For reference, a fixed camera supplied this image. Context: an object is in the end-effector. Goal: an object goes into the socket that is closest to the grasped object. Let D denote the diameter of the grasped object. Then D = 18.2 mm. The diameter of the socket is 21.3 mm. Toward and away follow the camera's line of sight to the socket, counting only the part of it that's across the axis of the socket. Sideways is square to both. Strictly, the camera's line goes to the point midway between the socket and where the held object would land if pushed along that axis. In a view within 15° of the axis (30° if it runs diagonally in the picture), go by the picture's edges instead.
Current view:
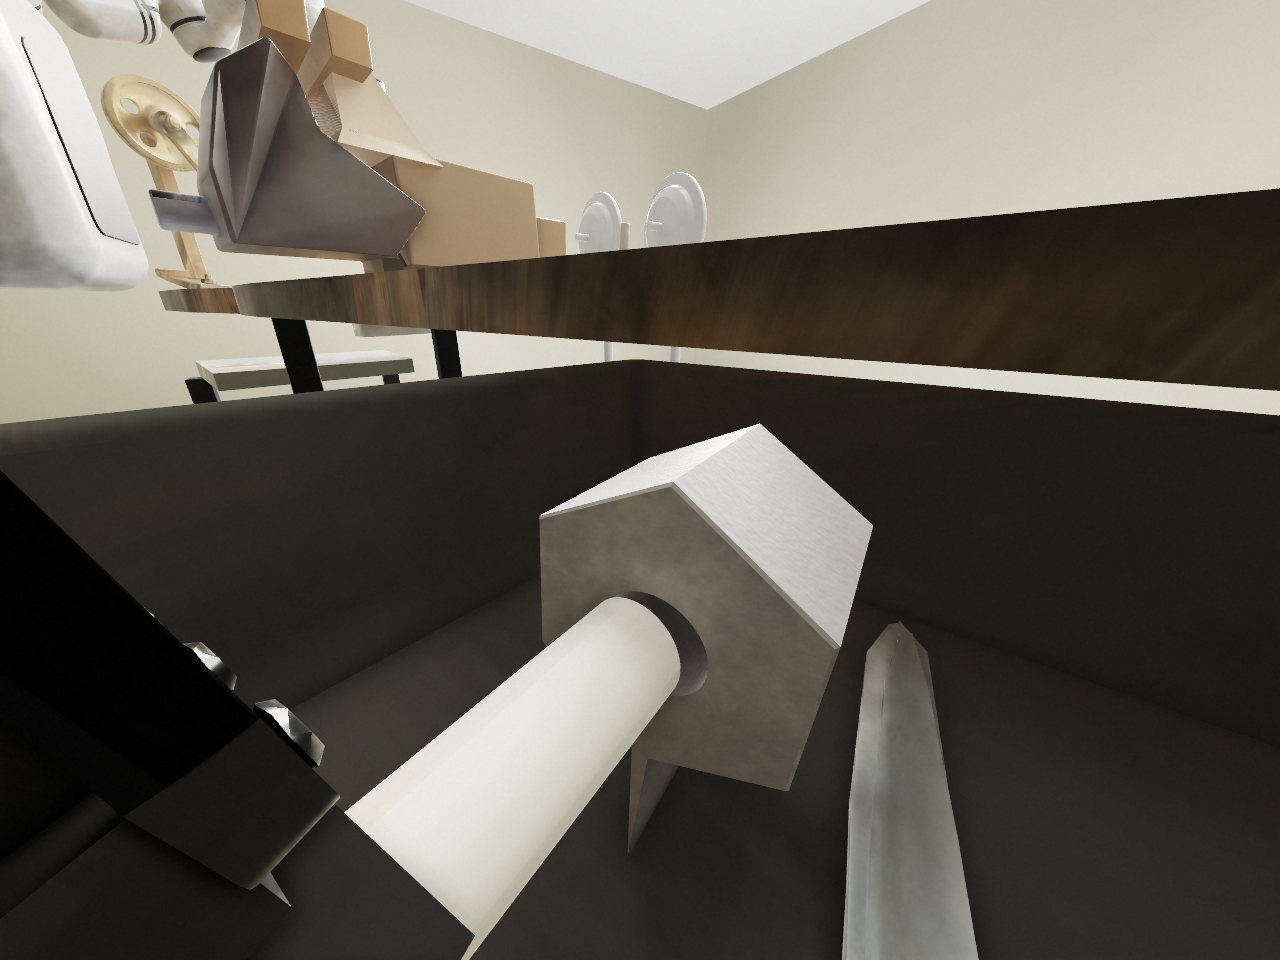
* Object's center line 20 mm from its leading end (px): (548, 733)
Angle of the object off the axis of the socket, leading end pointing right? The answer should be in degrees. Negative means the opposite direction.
+2
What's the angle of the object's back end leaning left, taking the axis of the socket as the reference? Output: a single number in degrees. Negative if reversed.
+2
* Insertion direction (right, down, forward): [0.54, -0.31, 0.78]
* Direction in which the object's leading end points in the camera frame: [0.56, -0.27, 0.79]
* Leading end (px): (634, 645)
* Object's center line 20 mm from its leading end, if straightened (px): (551, 739)
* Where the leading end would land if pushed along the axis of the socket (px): (647, 631)
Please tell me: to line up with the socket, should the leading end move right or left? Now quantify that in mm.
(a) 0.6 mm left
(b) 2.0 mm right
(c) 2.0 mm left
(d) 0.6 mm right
b
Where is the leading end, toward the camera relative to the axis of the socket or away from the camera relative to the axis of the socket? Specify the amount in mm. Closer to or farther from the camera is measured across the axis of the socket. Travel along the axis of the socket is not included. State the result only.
1.4 mm toward
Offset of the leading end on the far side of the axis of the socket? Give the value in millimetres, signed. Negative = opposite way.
-1.4
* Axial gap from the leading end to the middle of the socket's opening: 4.0 mm
